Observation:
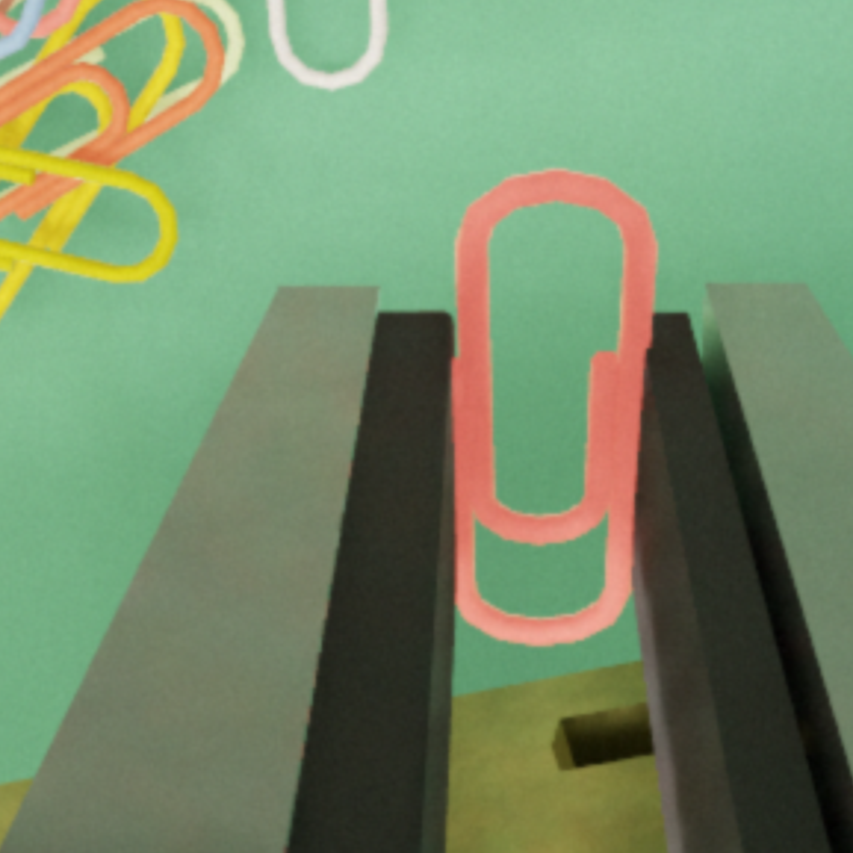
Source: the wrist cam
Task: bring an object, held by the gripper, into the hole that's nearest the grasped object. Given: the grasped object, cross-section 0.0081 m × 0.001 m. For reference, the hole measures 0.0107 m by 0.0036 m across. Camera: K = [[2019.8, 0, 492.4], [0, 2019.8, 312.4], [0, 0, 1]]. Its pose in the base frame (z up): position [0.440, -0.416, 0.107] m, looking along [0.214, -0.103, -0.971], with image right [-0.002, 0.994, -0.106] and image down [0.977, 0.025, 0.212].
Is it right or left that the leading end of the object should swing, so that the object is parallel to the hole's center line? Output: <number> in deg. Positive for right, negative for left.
11

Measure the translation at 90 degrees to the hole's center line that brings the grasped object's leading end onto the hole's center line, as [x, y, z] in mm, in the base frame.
[-1.1, 4.2, 0.0]

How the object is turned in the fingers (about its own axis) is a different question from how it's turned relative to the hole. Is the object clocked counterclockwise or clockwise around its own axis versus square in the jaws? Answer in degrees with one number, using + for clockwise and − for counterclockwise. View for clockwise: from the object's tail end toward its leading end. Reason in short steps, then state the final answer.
Across its leading end, its midline runs from (473, 639) to (605, 641)
Square in the fingers, that would run from (473, 640) to (605, 639)
So it's rolled about 1° clockwise
Final answer: 1

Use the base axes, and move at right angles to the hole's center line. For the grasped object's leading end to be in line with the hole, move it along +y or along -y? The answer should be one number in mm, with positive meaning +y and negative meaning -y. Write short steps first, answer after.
Move right ≈ 4.3 mm, along [-0.29, 0.94, -0.17]
Move to the far side ≈ -0.7 mm, along [-0.23, -0.24, -0.94]
y: 4.3 × 0.94 + -0.7 × -0.24 = 4.2 mm
Final answer: 4.2

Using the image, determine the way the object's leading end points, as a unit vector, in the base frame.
[0.84, -0.05, -0.54]

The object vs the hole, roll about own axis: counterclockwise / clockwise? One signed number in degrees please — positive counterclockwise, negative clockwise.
-2

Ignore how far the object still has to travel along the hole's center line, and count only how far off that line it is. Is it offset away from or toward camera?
Away

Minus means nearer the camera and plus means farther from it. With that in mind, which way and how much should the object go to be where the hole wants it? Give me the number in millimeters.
-0.7 mm

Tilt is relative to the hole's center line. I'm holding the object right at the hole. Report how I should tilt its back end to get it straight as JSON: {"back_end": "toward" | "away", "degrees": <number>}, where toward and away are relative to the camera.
{"back_end": "away", "degrees": 19}

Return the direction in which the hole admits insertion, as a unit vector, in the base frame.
[0.93, 0.23, -0.29]

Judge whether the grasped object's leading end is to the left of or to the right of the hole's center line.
left

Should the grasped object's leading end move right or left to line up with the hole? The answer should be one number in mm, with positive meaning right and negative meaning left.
4.3

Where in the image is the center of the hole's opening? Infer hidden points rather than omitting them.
(665, 725)

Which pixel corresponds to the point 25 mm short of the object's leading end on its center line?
(543, 228)

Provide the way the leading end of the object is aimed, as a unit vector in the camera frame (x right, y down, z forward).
[0.01, 0.70, 0.71]

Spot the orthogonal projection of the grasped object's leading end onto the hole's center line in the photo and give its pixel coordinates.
(634, 621)

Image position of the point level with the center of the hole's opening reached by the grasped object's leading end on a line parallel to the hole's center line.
(572, 743)
